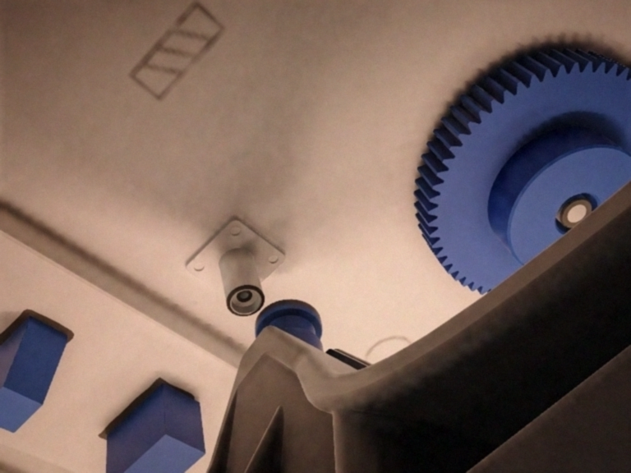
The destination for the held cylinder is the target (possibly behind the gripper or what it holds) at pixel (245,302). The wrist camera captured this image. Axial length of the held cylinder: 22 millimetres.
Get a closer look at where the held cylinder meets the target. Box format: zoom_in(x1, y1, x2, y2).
zoom_in(230, 240, 390, 400)
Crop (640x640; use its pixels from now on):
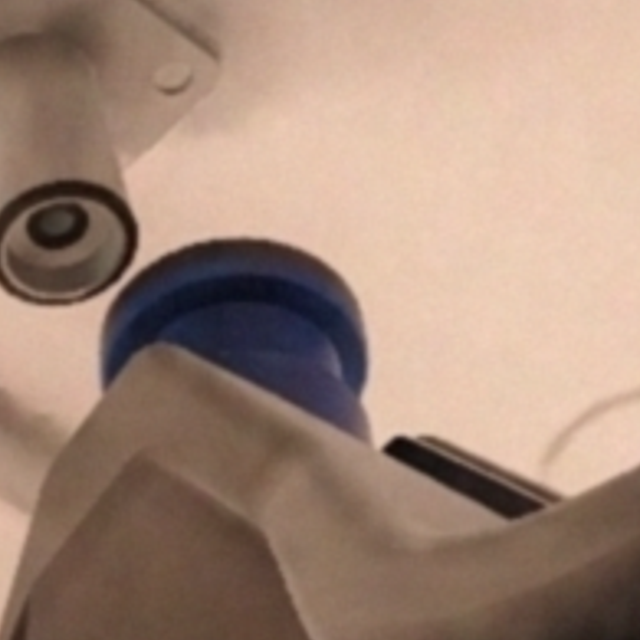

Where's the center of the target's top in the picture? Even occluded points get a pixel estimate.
[63, 249]

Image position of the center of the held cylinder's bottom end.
[231, 337]

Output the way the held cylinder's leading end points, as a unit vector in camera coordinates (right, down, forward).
[-0.11, -0.53, 0.84]

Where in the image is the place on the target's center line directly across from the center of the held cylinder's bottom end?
[70, 280]

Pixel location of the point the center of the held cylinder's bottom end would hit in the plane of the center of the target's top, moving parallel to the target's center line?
[222, 306]

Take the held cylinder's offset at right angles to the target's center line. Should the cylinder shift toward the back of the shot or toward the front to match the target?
Toward the front

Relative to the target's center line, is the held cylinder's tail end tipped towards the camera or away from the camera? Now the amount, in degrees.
towards, 2 degrees

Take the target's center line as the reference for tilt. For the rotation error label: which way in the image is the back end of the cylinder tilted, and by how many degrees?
Left, 7°

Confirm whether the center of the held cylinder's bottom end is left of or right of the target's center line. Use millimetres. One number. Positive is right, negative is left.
7.5
